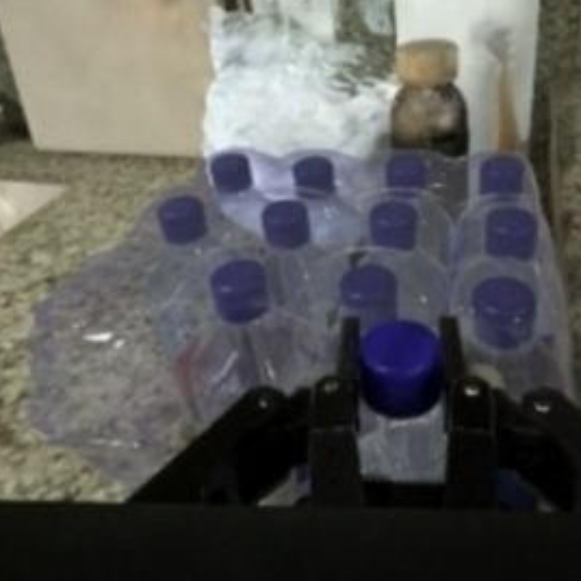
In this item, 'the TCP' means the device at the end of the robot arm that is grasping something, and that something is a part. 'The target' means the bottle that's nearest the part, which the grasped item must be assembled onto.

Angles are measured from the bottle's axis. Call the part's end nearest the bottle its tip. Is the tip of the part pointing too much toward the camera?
Yes
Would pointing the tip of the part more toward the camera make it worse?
Yes
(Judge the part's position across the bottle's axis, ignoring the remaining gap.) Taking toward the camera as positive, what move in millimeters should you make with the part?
1.9 mm
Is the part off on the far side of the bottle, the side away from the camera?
Yes
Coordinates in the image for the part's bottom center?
(401, 387)
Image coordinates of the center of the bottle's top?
(410, 407)
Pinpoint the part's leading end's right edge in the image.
(443, 386)
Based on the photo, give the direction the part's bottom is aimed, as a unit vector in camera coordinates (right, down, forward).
[0.08, 0.90, 0.44]
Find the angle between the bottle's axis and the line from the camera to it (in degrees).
40 degrees
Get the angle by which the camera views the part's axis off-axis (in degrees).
46 degrees
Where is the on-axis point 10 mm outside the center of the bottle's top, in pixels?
(409, 387)
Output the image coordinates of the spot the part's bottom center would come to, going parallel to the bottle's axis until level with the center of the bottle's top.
(402, 403)
